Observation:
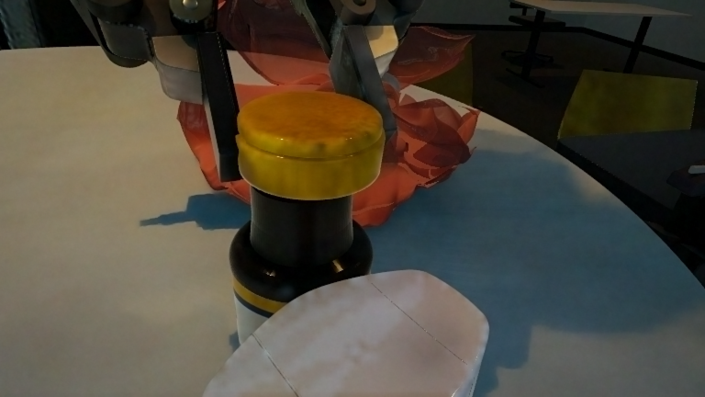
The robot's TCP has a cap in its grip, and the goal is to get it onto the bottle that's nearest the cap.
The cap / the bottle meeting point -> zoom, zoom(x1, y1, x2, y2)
zoom(190, 50, 420, 280)
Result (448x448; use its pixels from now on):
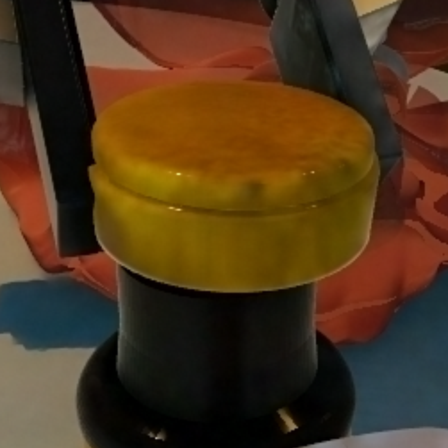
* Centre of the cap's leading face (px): [234, 220]
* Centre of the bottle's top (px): [218, 245]
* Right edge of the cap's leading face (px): [368, 222]
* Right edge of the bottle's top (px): [319, 246]
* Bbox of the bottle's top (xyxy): [114, 202, 318, 298]
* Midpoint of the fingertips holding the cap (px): [230, 215]
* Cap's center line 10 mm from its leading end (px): [235, 157]
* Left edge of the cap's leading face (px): [95, 219]
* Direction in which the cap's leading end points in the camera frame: [-0.06, 0.85, 0.52]
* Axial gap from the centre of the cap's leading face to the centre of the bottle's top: 7.2 mm
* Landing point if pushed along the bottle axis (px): [234, 263]
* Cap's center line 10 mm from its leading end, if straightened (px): [234, 157]
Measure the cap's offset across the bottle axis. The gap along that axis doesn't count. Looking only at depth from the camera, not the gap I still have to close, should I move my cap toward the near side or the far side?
Toward the far side.
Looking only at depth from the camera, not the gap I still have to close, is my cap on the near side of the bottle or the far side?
It's on the near side.
